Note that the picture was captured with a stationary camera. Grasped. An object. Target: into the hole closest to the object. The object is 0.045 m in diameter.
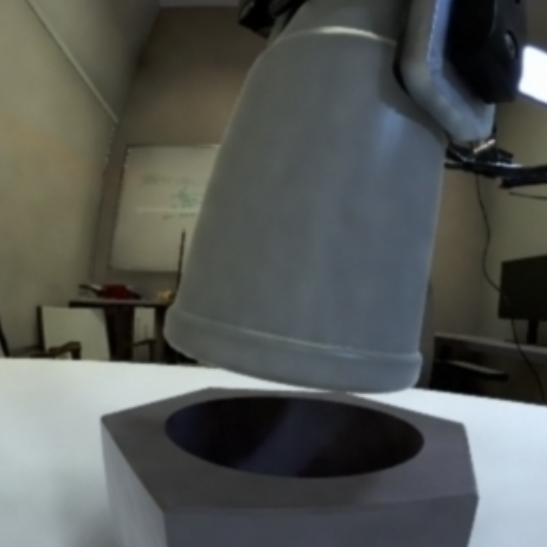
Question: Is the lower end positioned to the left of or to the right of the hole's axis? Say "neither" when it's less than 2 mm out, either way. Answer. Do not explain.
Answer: neither
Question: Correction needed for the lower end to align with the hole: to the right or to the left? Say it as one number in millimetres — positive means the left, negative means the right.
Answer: -1.5
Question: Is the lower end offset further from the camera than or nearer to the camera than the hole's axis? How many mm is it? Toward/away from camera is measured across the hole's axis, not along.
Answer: nearer, 4.0 mm
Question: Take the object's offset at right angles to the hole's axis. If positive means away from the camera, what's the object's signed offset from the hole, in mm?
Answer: -4.0 mm
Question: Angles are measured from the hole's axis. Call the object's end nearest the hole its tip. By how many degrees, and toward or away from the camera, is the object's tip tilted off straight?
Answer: 3 degrees, away from the camera.
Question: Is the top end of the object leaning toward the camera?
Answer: Yes
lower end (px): x=290, y=356
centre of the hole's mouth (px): x=294, y=424
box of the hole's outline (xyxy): [165, 396, 424, 477]
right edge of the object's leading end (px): x=410, y=378
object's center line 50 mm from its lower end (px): x=347, y=98
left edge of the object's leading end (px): x=170, y=334
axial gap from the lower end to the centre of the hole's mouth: 13.5 mm
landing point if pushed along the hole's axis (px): x=286, y=430
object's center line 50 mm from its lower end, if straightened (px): x=316, y=100
